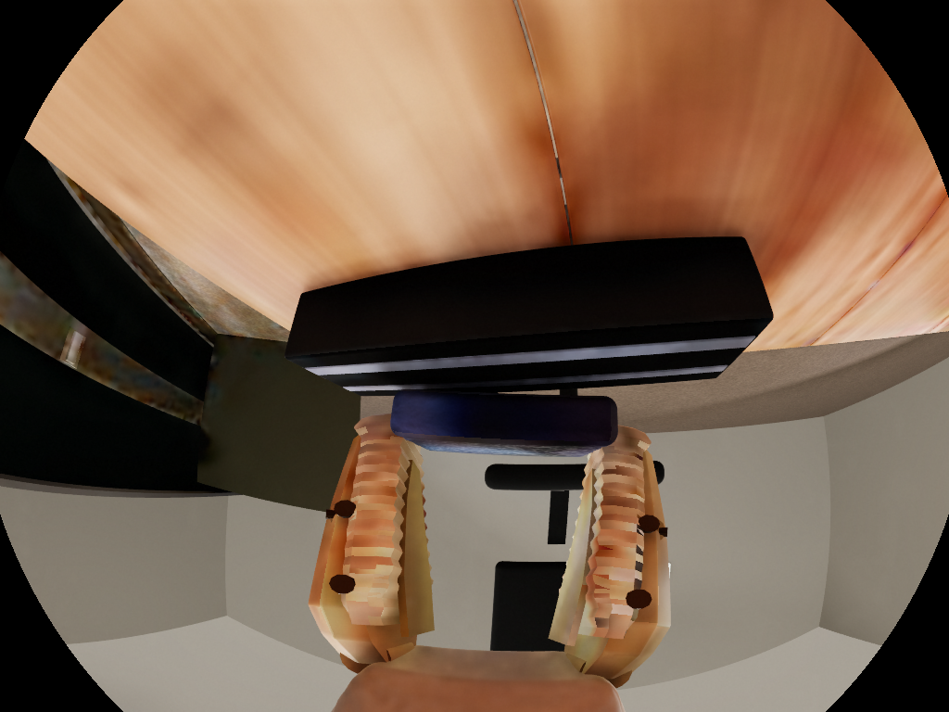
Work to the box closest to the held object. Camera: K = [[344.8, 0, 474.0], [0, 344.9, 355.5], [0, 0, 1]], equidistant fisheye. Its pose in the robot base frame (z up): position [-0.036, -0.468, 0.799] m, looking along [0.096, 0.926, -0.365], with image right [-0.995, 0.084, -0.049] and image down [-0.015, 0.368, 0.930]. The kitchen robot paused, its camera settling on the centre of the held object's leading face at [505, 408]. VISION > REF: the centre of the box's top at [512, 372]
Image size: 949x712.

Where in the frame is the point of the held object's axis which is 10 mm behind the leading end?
[504, 431]
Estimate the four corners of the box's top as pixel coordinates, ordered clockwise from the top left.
[281, 359], [776, 320], [717, 380], [360, 397]
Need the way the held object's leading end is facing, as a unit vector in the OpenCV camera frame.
[0.07, -0.93, 0.35]
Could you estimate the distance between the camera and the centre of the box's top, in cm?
11.8 cm
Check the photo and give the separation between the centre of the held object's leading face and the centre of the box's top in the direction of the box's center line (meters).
0.0061
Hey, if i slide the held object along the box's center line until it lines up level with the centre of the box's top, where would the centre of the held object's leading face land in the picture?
[506, 393]
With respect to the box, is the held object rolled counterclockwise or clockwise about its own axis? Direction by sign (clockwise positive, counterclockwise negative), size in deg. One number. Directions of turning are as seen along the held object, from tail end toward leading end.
12
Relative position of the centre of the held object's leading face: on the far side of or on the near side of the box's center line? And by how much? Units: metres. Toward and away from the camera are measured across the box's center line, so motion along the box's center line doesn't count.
0.0277 m to the far side
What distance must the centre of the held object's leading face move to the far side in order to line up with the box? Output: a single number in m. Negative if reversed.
-0.0277
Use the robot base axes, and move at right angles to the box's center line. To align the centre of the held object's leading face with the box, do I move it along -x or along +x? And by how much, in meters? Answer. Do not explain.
0.0020 m -x
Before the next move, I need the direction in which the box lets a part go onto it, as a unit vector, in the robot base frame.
[0.00, 0.00, -1.00]
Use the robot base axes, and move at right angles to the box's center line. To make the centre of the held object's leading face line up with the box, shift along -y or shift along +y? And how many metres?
0.0277 m -y
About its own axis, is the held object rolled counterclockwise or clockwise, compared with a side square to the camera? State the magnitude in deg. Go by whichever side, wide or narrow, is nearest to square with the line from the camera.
1° counterclockwise
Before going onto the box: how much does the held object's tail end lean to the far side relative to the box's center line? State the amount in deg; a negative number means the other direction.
1
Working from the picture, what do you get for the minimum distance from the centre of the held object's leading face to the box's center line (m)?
0.0278
